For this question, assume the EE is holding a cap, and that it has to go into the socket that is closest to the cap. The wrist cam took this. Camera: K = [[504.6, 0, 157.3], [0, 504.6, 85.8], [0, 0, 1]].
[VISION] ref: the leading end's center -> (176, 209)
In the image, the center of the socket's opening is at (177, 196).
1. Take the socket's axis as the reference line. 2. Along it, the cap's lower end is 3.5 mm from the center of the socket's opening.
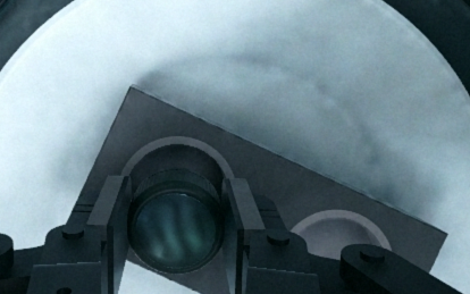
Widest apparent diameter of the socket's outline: 105 px
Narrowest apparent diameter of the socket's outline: 103 px
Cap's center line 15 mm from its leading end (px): (175, 230)
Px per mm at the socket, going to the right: 3.1
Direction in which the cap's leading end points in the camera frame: [0.05, -0.17, 0.98]
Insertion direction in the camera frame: [-0.02, -0.03, 1.00]
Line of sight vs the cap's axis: 23.7 deg
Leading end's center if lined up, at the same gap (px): (177, 199)
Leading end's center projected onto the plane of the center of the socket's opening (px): (175, 206)
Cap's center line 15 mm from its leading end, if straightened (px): (179, 223)

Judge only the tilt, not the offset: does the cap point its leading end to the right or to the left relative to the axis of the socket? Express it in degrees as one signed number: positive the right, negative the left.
4.2

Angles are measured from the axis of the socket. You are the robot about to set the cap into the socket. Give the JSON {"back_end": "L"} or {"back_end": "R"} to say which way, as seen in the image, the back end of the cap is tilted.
{"back_end": "L"}

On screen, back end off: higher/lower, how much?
Lower, 8.5°

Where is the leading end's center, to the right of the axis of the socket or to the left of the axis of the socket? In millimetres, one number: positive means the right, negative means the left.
-0.5

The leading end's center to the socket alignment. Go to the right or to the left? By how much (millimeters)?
Right, 0.5 mm

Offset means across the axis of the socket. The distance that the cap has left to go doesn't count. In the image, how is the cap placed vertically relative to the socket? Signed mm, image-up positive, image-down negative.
-3.2 mm

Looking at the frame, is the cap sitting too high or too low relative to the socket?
Too low
